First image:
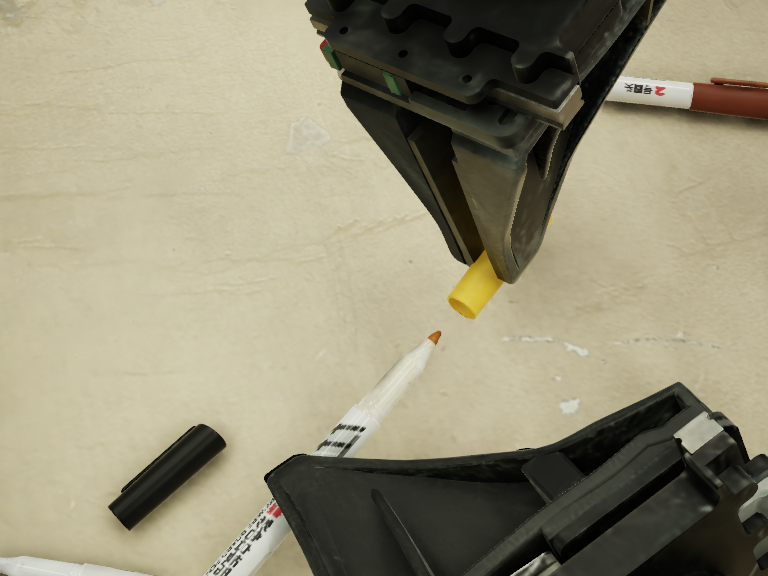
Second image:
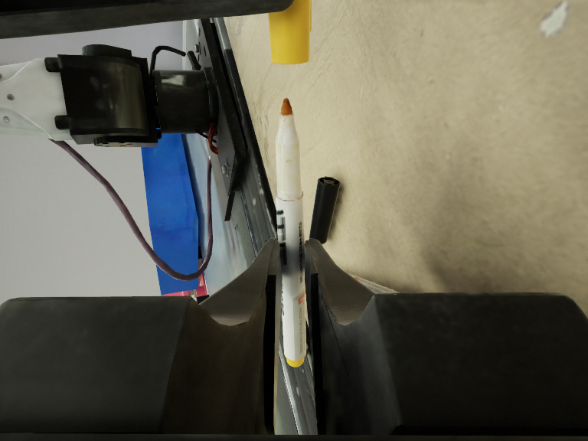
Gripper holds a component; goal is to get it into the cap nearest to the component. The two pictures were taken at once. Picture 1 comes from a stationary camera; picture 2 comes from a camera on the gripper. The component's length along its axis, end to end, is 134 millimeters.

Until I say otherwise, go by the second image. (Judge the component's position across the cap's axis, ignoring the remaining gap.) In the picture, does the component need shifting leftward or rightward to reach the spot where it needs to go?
It needs shifting rightward.
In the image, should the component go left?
No
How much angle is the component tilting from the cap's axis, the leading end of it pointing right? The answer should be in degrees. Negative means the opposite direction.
1
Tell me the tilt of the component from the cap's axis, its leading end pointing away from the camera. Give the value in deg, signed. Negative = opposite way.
-4
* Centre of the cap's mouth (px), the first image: (461, 308)
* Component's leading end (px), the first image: (440, 331)
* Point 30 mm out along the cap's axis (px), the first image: (402, 384)
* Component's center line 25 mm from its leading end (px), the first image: (386, 393)
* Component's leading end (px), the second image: (286, 98)
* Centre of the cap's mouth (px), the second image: (290, 60)
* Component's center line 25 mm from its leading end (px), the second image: (288, 172)
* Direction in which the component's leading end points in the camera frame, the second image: [-0.02, -0.80, -0.60]
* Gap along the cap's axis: 10 mm
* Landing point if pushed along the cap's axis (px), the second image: (284, 61)
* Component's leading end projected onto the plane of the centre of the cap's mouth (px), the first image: (460, 305)
